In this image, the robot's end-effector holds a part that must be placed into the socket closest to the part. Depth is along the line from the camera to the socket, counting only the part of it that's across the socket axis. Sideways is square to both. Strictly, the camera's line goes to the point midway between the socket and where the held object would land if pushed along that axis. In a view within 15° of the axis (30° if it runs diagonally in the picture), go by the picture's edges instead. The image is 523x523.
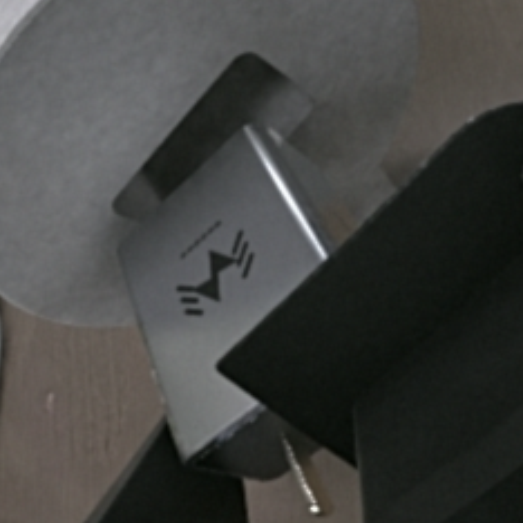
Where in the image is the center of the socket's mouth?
(216, 153)
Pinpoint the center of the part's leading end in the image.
(220, 212)
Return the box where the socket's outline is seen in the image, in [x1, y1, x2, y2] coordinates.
[104, 45, 320, 240]
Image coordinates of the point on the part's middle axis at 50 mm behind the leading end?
(312, 406)
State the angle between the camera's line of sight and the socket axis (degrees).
50 degrees
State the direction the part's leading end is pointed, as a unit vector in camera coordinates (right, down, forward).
[-0.34, -0.63, 0.70]
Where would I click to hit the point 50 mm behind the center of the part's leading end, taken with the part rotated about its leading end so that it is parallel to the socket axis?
(354, 398)
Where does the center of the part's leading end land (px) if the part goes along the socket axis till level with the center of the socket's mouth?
(202, 187)
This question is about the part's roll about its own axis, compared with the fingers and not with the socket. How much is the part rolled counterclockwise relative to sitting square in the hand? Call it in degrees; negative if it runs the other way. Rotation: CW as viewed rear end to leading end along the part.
-6
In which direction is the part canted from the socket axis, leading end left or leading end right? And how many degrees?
Right, 7 degrees
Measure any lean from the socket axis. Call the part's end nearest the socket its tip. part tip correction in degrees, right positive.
-7
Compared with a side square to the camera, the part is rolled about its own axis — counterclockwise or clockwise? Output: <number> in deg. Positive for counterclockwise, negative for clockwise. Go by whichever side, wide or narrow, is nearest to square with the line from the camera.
24
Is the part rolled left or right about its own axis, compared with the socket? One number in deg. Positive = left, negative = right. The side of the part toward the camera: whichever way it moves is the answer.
-3
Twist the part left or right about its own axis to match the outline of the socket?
Left
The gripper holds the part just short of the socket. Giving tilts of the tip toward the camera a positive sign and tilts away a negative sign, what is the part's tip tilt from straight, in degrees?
-9°
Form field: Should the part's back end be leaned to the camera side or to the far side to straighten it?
The back end should be leaned 9° to the far side.
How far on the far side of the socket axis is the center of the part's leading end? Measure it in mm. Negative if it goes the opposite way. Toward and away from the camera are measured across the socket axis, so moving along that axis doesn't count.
7
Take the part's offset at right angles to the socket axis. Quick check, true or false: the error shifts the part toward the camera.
False
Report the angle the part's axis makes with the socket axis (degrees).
11 degrees
